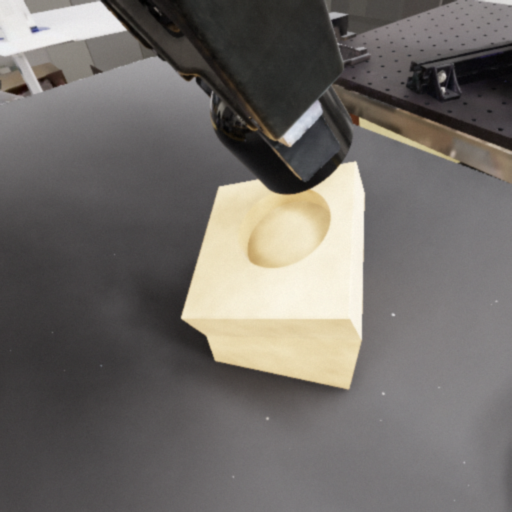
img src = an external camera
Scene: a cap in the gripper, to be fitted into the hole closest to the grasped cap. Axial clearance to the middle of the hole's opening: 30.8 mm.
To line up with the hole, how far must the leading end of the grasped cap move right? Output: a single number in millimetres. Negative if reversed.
-27.5
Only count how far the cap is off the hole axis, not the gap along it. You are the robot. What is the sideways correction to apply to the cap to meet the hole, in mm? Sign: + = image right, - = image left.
-27.5 mm
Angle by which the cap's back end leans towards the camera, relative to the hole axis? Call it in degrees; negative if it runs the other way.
4
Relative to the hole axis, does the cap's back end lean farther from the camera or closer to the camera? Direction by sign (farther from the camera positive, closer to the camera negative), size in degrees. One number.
-4
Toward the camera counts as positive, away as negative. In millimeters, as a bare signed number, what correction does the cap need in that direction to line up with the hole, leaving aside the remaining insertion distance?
12.4
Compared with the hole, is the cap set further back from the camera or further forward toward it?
Further back
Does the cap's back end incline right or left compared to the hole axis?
left
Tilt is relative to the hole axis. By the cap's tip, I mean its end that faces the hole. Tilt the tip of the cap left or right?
Left
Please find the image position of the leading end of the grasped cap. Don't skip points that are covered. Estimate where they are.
[302, 148]
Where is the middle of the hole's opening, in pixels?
[282, 225]
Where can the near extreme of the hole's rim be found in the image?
[297, 262]
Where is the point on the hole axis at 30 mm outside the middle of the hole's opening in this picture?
[261, 190]
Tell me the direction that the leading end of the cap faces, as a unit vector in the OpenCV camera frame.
[0.56, 0.36, 0.74]
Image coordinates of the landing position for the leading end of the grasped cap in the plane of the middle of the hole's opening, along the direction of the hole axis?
[318, 188]
